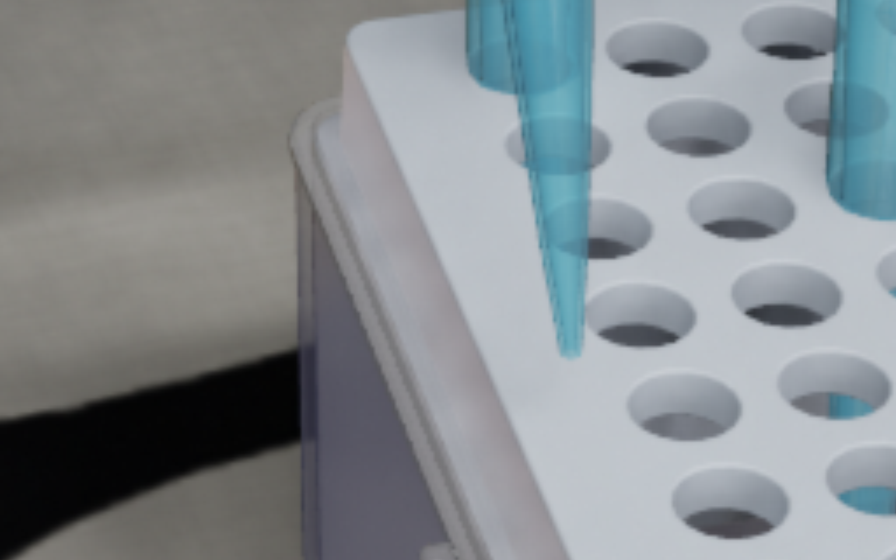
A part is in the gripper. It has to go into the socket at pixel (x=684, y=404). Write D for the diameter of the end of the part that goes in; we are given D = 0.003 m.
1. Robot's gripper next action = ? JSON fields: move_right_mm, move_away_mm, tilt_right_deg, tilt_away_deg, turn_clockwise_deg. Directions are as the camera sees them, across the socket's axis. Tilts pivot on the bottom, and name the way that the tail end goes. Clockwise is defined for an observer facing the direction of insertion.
{"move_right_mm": 7.7, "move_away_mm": 4.5, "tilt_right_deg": 5, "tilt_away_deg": 2, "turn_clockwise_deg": 0}
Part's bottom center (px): (571, 352)
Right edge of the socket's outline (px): (740, 407)
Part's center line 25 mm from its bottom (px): (550, 43)
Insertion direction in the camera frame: [0.00, 0.81, 0.58]
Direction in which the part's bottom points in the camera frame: [0.09, 0.79, 0.61]
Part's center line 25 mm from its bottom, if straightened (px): (585, 35)
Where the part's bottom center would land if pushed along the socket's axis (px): (567, 439)
